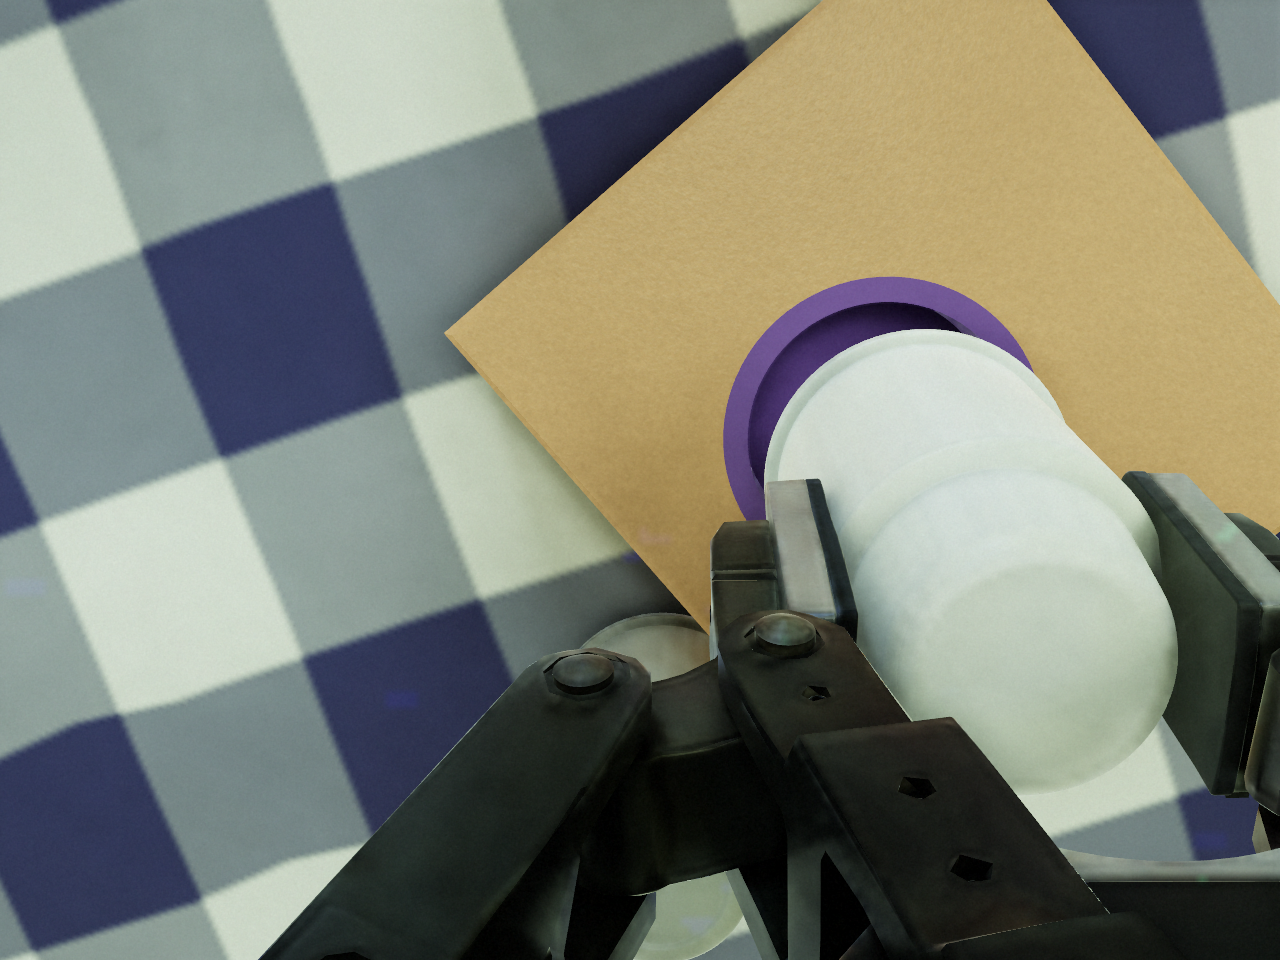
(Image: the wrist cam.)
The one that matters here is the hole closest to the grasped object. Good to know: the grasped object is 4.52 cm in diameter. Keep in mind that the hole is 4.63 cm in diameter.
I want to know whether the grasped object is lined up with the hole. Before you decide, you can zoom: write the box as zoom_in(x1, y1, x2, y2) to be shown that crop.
zoom_in(630, 220, 1190, 780)
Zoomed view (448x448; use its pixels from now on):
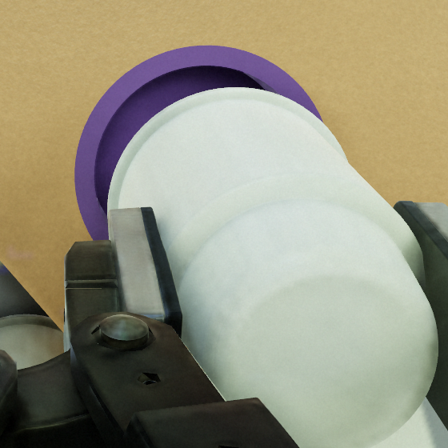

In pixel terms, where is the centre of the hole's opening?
[202, 174]

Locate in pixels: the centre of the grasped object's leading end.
[228, 206]

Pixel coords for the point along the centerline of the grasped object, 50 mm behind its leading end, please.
[288, 305]

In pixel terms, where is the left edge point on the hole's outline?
[94, 174]

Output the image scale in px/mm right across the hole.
4.7

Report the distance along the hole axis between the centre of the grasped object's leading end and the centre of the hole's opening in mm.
Hard to tell from nearly end-on: about 26 to 50 mm. A side view would settle it.

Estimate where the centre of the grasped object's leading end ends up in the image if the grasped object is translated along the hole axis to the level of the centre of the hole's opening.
[203, 177]

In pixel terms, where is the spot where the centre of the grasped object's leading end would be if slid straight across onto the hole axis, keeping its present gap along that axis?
[227, 202]

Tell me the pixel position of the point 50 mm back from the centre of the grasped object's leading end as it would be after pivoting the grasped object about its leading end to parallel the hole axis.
[289, 276]

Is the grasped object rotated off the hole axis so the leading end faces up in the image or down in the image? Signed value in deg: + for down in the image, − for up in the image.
-5
